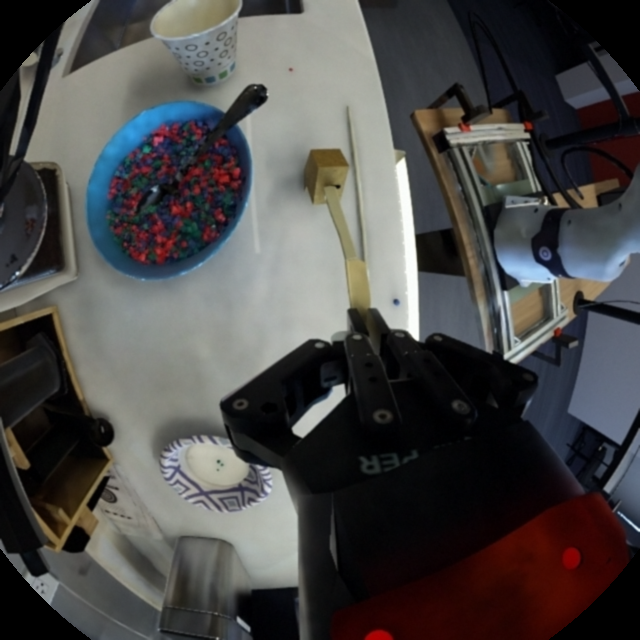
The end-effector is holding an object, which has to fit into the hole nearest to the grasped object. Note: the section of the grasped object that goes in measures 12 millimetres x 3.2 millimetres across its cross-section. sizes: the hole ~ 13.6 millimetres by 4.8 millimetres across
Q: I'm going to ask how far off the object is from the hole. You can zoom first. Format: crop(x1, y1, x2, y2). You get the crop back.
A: crop(280, 150, 380, 250)
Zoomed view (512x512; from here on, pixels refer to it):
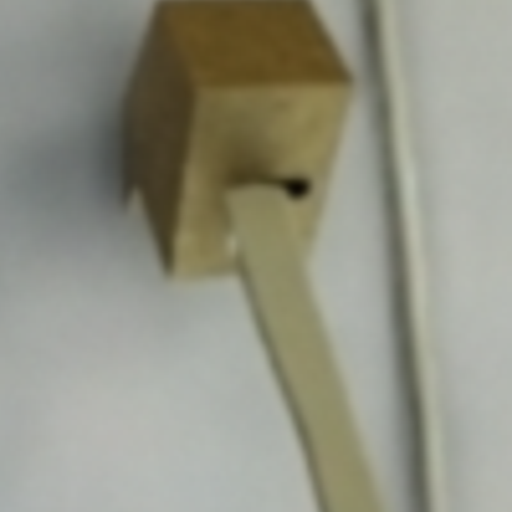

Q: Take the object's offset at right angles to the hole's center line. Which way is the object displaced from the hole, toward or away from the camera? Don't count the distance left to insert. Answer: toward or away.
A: toward

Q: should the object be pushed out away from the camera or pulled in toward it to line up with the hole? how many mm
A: pushed out away from the camera, 5 mm

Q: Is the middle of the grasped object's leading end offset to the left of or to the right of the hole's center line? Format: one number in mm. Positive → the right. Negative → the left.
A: -3

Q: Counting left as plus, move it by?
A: -3 mm

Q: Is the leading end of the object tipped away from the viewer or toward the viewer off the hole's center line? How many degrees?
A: Away, 4.5 deg

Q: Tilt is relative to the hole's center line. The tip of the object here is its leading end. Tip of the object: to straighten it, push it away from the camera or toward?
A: Toward
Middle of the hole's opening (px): (271, 190)
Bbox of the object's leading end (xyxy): [221, 179, 278, 194]
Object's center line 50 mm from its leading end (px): (300, 393)
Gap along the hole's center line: 2 mm
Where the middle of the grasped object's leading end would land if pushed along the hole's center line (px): (246, 179)
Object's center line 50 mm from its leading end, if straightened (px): (333, 399)
